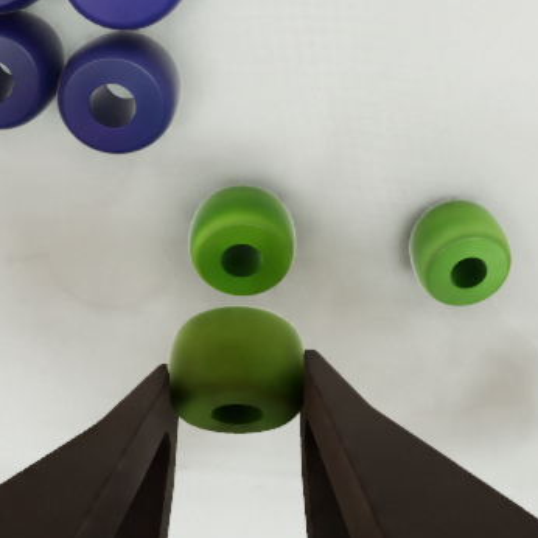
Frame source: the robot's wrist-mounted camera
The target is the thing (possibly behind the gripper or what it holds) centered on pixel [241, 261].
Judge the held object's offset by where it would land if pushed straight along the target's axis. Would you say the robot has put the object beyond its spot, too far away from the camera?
No
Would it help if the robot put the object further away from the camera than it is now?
Yes
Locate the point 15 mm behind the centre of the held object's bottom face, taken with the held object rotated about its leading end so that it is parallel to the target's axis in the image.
[236, 386]
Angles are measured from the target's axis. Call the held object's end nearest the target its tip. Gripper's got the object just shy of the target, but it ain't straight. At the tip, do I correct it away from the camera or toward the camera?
Away
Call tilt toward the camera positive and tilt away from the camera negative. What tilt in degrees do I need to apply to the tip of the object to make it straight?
-17°
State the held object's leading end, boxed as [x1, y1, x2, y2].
[177, 301, 298, 360]
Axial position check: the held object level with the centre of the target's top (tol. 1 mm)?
no
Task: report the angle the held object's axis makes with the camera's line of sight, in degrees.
61°
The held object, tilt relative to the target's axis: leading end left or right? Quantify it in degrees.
left, 1°
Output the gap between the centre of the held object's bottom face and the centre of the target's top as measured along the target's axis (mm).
31.4 mm
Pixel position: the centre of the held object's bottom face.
[237, 333]
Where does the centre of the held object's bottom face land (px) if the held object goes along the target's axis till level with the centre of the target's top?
[240, 247]
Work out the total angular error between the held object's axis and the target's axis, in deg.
17°
